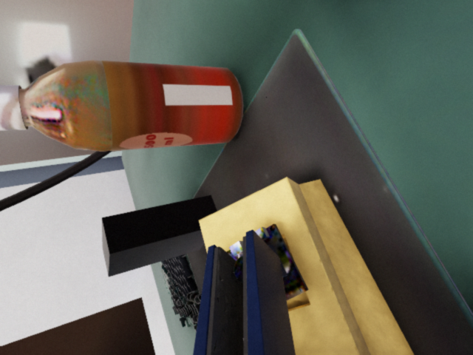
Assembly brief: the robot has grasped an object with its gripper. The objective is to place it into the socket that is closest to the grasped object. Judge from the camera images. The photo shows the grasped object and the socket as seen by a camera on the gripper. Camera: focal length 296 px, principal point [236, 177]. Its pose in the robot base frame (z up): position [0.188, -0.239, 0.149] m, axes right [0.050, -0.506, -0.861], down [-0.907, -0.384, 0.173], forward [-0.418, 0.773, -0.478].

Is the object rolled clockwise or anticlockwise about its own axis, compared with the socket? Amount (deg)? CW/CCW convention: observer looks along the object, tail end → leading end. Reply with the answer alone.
Anticlockwise, 7°

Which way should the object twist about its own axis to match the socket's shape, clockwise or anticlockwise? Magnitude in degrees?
Clockwise, 7°

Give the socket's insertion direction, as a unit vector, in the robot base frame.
[-0.52, 0.33, -0.79]

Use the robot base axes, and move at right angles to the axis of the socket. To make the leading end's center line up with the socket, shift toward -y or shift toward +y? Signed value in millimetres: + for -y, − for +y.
2.4

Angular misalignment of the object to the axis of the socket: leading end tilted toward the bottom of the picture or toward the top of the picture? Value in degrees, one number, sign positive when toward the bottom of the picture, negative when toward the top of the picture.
1

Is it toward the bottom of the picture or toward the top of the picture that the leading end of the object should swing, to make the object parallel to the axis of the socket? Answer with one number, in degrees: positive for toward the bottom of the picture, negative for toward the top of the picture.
-1

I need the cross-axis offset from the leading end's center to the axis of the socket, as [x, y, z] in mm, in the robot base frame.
[-3.3, -2.4, 1.2]
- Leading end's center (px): [262, 270]
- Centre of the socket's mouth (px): [265, 278]
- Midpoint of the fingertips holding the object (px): [244, 254]
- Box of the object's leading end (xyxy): [223, 224, 308, 318]
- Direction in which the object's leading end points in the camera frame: [0.48, 0.23, 0.85]
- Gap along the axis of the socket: 4.1 mm
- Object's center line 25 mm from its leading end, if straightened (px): [241, 273]
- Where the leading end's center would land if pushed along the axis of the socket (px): [265, 270]
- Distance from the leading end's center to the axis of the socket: 4.2 mm
